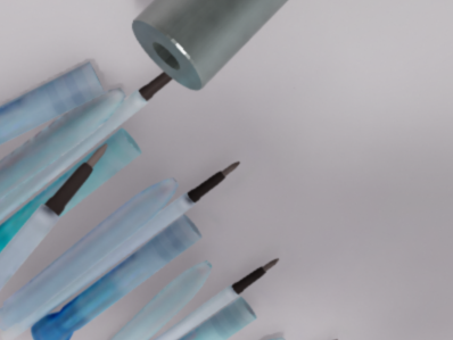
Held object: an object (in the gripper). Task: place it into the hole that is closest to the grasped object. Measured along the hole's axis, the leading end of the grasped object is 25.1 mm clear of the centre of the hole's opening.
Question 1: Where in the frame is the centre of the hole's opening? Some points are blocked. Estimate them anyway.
(166, 56)
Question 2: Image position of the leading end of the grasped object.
(107, 143)
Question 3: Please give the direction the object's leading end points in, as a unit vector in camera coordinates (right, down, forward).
[0.63, -0.76, 0.16]
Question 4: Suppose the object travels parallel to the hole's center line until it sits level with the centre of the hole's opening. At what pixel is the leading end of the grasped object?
(180, 69)
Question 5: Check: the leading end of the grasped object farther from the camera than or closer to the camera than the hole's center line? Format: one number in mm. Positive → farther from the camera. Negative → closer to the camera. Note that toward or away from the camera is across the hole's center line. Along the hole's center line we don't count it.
-0.7
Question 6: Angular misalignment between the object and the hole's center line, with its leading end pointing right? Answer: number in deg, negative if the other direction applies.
-4
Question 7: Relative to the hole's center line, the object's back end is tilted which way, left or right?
Right
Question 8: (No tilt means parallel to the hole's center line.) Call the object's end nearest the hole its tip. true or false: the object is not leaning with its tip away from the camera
false
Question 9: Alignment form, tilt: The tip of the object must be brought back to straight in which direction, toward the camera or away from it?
The tip must be brought back 6° toward the camera.
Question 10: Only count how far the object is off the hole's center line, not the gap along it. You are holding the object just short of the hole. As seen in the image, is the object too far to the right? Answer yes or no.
Yes
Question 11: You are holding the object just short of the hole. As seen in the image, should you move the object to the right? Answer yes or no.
No
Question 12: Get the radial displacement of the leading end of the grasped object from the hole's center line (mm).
4.6
